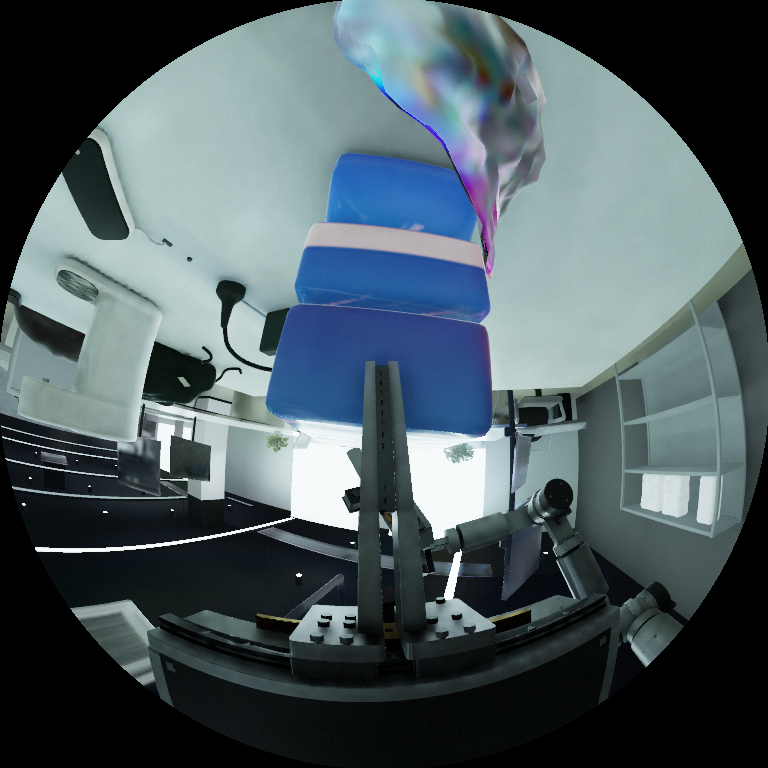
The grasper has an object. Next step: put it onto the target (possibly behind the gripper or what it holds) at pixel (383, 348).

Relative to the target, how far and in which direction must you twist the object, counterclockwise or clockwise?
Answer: Twist it 4° clockwise.

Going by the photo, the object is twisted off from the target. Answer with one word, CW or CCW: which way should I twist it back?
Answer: CW

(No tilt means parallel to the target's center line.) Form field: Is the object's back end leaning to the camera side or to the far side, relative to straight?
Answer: The back end leans 4° to the camera side.

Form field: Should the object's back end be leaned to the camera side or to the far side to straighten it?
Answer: The back end should be leaned 4° to the far side.

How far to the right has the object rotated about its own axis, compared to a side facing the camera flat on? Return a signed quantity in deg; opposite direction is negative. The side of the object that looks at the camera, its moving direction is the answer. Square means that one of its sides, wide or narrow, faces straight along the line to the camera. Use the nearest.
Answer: 0
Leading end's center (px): [383, 362]
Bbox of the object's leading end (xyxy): [298, 301, 480, 394]
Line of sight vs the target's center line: 68°
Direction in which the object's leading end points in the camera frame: [0.09, -0.95, 0.31]
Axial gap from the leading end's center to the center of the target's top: 10.6 mm
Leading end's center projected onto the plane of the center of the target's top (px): [383, 348]
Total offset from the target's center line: 0.8 mm
